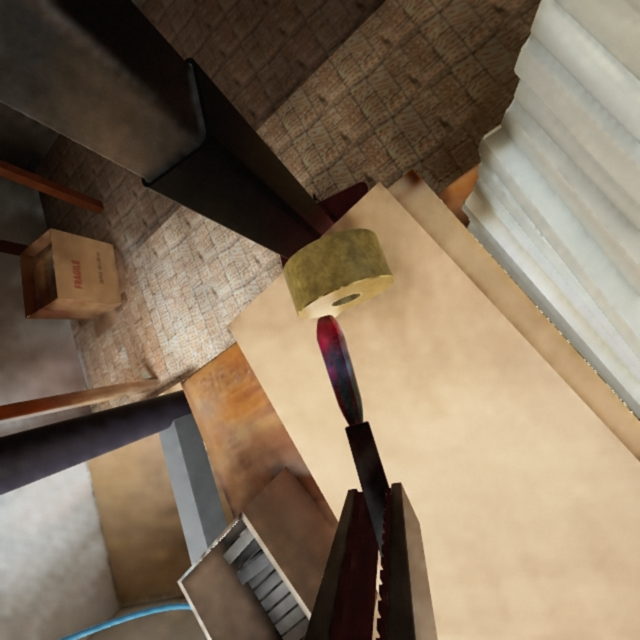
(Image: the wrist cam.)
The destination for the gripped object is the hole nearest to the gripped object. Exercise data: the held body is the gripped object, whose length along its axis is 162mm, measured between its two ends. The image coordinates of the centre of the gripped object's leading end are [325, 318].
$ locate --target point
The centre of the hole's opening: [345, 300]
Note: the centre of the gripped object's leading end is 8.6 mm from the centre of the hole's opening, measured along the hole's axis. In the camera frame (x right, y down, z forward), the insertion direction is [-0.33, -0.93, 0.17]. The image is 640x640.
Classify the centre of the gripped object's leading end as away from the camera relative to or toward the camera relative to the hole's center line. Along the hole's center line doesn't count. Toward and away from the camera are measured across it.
toward
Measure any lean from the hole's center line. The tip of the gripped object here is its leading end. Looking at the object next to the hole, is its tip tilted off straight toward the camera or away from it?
Its tip is tilted off away from the camera.
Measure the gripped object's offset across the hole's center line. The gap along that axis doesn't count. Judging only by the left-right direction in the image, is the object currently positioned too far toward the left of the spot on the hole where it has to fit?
Yes
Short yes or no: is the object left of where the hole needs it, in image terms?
Yes
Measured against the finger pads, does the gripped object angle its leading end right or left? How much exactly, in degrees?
0 degrees
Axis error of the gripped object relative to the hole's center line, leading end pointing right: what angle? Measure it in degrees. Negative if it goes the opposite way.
3
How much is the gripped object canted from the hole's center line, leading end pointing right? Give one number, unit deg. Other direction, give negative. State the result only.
3
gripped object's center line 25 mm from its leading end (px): [337, 358]
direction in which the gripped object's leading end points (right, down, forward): [-0.26, -0.91, 0.33]
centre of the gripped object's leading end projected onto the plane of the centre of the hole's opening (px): [320, 305]
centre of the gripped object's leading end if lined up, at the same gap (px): [350, 312]
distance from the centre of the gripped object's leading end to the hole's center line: 2.0 cm
